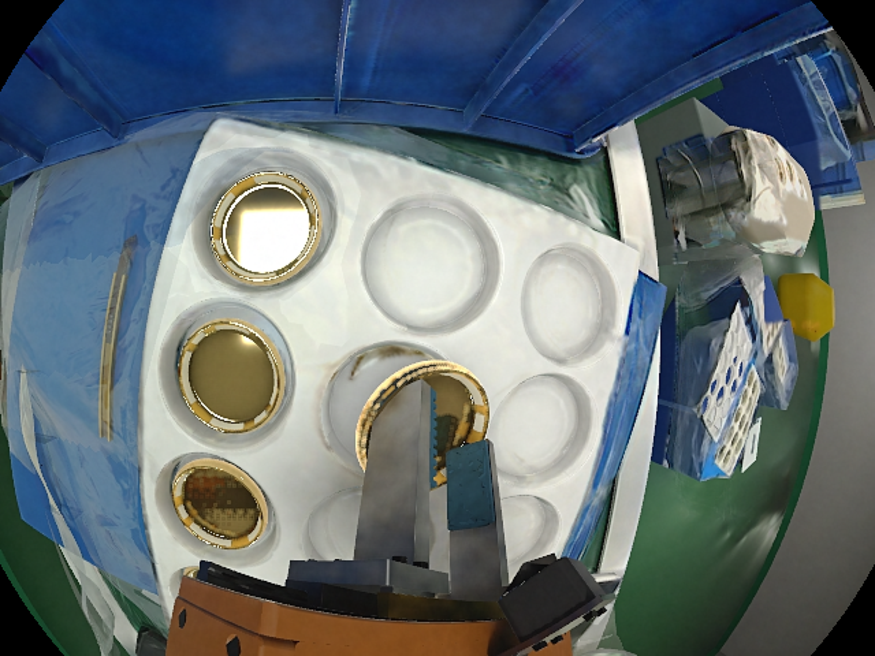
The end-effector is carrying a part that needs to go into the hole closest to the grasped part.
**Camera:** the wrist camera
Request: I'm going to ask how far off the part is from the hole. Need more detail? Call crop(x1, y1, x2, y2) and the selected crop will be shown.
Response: crop(270, 260, 610, 600)
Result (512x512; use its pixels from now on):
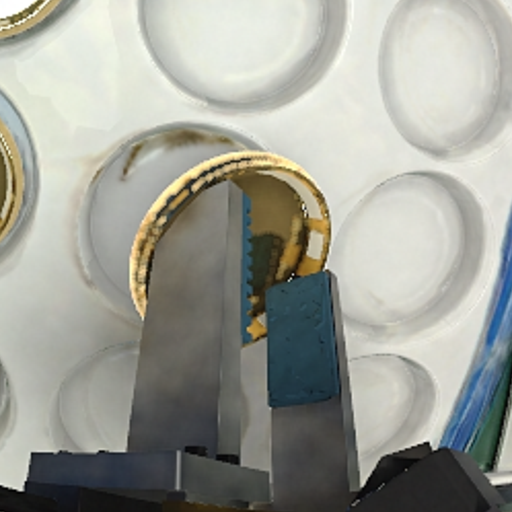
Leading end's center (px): [228, 250]
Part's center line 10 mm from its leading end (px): [245, 265]
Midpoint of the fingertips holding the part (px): [256, 249]
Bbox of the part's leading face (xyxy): [128, 150, 313, 336]
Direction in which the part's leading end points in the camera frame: [-0.52, -0.22, 0.82]
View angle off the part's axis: 41 degrees
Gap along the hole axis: 34 mm
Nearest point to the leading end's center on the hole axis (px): [211, 264]
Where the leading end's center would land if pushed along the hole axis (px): [207, 221]
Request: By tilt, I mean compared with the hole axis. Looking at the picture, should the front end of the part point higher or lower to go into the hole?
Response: lower
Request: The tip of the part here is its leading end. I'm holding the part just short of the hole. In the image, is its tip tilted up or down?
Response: Up
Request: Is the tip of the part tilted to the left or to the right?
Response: The tip is tilted to the left.
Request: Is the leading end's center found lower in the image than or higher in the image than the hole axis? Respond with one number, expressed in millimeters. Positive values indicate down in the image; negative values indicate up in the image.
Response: -4
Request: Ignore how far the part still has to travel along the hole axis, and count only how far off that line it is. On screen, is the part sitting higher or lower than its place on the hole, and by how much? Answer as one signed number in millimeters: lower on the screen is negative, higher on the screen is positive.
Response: +4 mm
